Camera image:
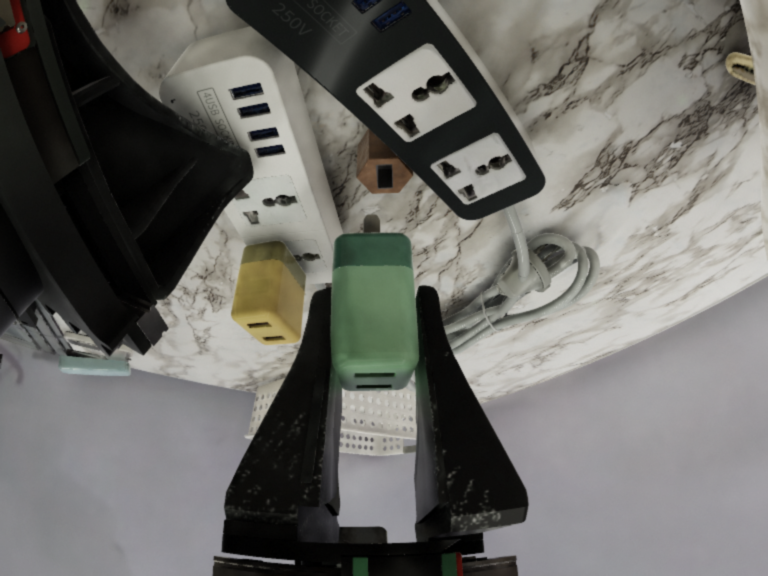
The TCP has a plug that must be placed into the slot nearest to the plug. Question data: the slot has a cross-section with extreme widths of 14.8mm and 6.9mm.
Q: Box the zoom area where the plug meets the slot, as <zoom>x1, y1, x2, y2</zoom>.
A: <zoom>190, 50, 520, 380</zoom>
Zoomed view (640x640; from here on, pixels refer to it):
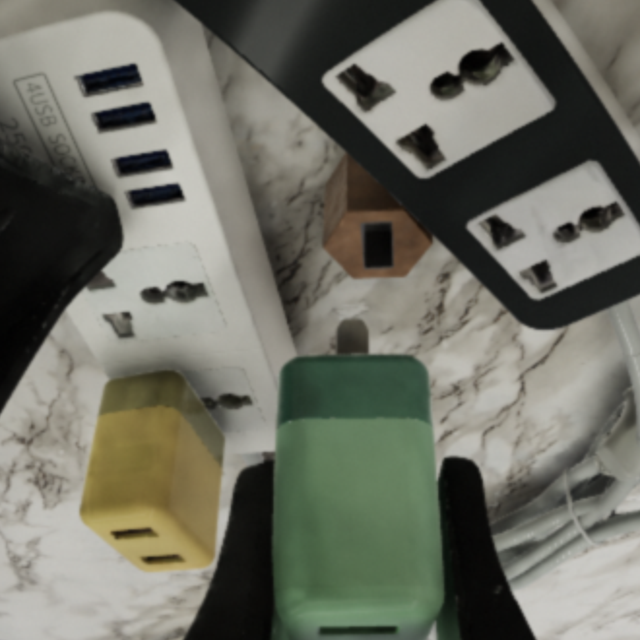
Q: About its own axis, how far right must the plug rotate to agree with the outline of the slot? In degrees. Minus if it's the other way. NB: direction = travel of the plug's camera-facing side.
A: -4
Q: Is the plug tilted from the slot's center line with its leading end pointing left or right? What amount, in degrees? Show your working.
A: Leading end at [351, 338]
50 mm back along its center line: [356, 575]
If it were straight, that would be at [351, 568]
The difference has a component of 4.7 px right
At about 5.76 px/mm, that's 4.7 / 5.76 = 0.8 mm
Its rear end leans asin(0.8 / 50) = 1° that way, so its leading end points left
So: left, 1 degree
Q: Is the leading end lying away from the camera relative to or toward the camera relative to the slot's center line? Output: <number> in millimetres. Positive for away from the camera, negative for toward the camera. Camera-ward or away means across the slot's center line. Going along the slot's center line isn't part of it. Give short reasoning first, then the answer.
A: Leading end at [351, 338], slot at [377, 246]
Gap along the axis ≈ 36.3 mm
Pushed straight in, it lands at [352, 218]
Its miss has a component of 27.6 px toward the camera
Scale that way ≈ 3.01 px/mm
Offset = 27.6 / 3.01 = 9.2 mm
So: -9.2
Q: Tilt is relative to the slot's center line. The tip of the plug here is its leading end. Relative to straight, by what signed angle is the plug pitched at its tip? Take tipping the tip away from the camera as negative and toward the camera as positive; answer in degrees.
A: +4°
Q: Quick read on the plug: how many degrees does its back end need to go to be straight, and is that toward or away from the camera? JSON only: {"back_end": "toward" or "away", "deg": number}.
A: {"back_end": "toward", "deg": 4}
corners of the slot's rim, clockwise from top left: [361, 224], [391, 223], [392, 266], [364, 267]
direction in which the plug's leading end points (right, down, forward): [-0.03, -0.90, 0.43]
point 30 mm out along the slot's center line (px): [379, 342]
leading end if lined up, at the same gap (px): [380, 365]
